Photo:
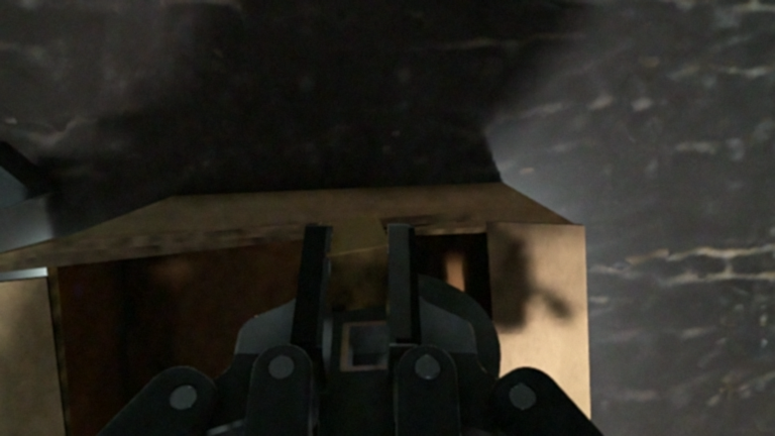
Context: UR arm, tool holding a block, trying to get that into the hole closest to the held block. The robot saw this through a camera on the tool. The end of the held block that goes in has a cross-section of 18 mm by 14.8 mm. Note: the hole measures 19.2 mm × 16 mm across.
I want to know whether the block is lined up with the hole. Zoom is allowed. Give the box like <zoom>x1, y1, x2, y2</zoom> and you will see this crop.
<zoom>230, 190, 450, 410</zoom>
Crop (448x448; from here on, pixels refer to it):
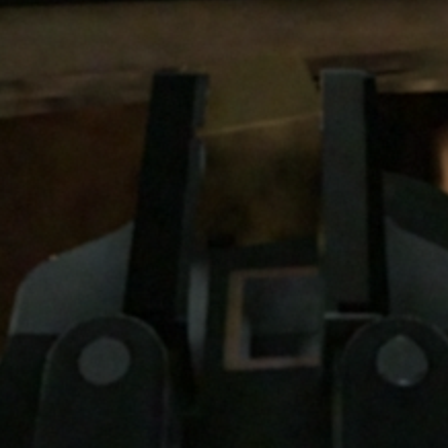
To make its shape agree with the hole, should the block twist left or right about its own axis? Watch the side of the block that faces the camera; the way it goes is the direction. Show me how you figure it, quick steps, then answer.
Across its leading end, its midline runs from (188, 216) to (316, 199)
Matched to the hole, that would run from (187, 205) to (319, 209)
So it's rolled about 14° right
Final answer: left
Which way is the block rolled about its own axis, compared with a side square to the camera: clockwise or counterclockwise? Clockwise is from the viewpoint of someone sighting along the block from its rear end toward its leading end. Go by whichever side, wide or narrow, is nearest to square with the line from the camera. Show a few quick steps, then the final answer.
Across its leading end, its midline runs from (188, 216) to (316, 199)
Square to the camera, that would run from (187, 205) to (319, 209)
So it's rolled about 14° counterclockwise
Final answer: counterclockwise
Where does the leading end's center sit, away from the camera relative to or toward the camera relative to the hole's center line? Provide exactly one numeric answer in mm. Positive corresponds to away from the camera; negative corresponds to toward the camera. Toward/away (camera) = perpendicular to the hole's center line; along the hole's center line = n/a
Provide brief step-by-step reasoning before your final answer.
Leading end at (253, 207), hole at (306, 313)
Gap along the axis ≈ 20.6 mm
Pushed straight in, it lands at (266, 315)
Its miss has a component of 3.0 px away from the camera
Scale that way ≈ 5.06 px/mm
Offset = 3.0 / 5.06 = 0.6 mm
Final answer: 0.6
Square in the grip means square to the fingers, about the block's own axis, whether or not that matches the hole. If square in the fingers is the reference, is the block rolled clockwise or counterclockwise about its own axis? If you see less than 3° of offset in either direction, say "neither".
counterclockwise
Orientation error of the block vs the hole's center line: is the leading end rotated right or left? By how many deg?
6° left
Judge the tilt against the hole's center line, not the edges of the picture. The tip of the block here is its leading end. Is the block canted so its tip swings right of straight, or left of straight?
Left
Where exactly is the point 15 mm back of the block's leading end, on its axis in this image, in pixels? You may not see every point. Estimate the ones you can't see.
(256, 118)
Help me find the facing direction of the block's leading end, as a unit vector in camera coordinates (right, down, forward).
[-0.06, 0.83, 0.55]
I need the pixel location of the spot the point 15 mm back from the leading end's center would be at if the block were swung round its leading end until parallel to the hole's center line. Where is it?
(243, 118)
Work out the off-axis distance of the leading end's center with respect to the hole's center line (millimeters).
5.9
